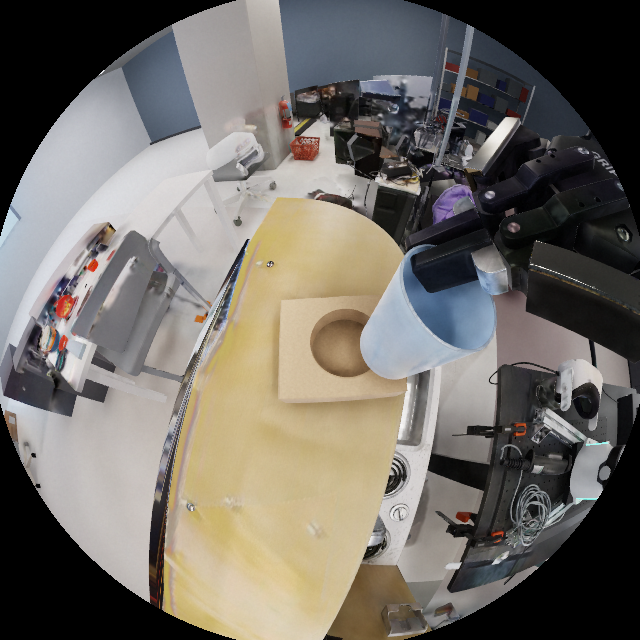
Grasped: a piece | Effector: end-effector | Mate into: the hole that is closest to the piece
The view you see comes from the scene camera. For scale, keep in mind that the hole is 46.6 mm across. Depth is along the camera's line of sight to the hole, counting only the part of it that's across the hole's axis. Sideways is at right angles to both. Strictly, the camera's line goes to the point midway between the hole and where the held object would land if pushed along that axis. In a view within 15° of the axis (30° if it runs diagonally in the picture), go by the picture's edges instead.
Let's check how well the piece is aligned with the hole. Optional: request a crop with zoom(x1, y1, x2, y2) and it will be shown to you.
zoom(240, 170, 490, 420)
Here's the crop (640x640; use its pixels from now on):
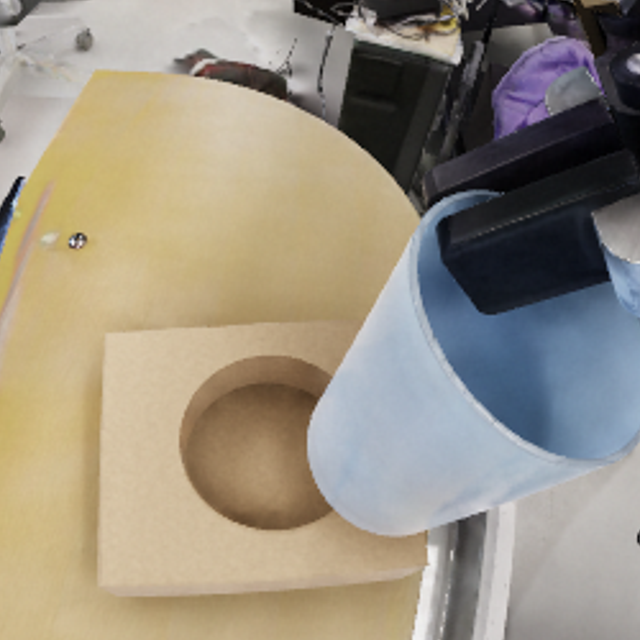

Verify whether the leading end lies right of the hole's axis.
yes

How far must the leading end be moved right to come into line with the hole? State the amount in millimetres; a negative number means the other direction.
-27.2

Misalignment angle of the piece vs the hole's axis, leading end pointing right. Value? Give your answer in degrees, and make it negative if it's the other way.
-9

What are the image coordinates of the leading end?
(387, 452)

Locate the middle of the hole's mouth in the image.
(273, 437)

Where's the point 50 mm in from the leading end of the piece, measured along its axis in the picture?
(500, 357)

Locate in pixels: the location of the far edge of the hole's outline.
(309, 362)

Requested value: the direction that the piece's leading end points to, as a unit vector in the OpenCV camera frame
[-0.12, 0.42, 0.90]

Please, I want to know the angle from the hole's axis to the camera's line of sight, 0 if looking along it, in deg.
21 degrees

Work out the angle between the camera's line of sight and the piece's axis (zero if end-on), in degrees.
31 degrees

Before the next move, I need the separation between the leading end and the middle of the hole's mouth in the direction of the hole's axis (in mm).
4.0 mm

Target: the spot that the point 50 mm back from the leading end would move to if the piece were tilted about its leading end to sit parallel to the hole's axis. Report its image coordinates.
(456, 351)

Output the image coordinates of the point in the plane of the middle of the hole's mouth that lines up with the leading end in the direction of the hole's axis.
(383, 457)
